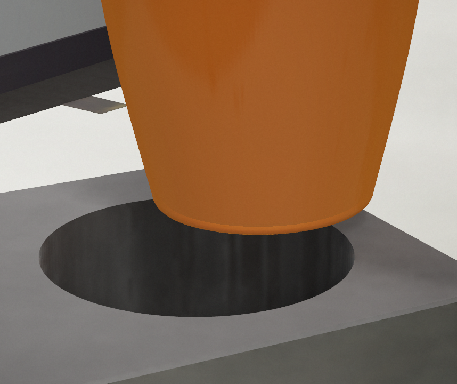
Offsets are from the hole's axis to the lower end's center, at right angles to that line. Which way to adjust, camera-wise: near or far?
Near.
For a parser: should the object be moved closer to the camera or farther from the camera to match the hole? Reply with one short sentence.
It should be moved closer to the camera.
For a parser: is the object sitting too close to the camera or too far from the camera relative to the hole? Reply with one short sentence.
It is too far from the camera.
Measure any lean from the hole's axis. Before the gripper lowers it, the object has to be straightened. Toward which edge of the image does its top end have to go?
Right
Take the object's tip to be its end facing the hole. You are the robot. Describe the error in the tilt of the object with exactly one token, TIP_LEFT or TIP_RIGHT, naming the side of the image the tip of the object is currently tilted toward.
TIP_RIGHT
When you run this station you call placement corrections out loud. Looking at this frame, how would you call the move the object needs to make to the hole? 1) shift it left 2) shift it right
1
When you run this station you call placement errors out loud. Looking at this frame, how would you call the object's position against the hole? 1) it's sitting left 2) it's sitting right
2
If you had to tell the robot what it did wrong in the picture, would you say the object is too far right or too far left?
I'd say it's too far right.
